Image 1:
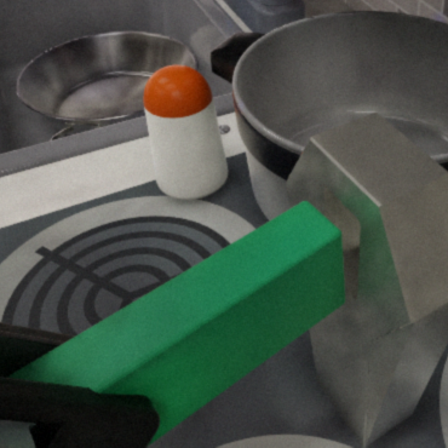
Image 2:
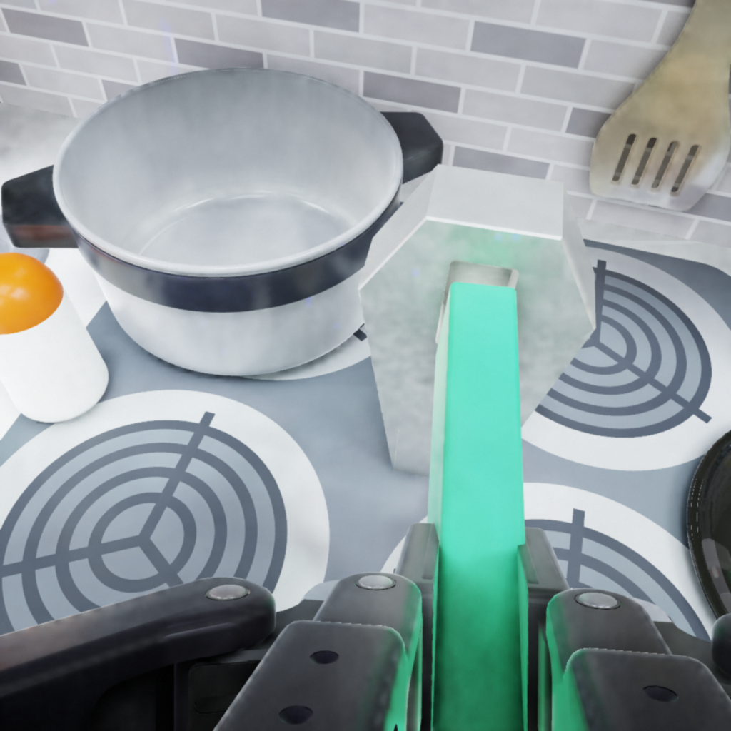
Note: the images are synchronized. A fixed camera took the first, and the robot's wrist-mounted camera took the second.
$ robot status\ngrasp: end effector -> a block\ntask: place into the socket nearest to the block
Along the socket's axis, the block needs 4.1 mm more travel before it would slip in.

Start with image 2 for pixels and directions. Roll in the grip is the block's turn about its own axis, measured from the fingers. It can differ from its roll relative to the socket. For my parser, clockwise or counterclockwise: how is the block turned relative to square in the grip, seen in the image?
clockwise
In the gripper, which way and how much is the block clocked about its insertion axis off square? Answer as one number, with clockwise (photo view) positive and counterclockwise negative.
9°
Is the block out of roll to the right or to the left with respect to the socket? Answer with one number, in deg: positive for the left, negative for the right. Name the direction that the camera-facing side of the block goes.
-1
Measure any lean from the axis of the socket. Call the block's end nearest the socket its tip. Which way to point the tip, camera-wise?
Away from the camera.
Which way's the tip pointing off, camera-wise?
Toward the camera.
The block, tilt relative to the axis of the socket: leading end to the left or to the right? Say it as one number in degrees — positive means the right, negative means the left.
-5
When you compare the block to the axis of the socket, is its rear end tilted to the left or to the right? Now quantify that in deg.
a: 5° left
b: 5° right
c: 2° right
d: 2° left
b
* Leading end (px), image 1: [327, 251]
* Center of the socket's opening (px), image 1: [341, 244]
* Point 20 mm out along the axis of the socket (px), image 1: [271, 279]
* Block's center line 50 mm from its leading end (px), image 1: [142, 374]
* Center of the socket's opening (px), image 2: [474, 309]
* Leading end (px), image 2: [473, 322]
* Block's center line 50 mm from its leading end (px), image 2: [470, 521]
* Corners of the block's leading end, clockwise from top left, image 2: [450, 278], [517, 285], [492, 359], [435, 353]
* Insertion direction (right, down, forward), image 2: [0.20, -0.76, 0.62]
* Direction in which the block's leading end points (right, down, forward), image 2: [0.10, -0.81, 0.57]
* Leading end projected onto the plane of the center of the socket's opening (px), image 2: [474, 309]
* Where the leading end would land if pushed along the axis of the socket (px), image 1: [341, 245]
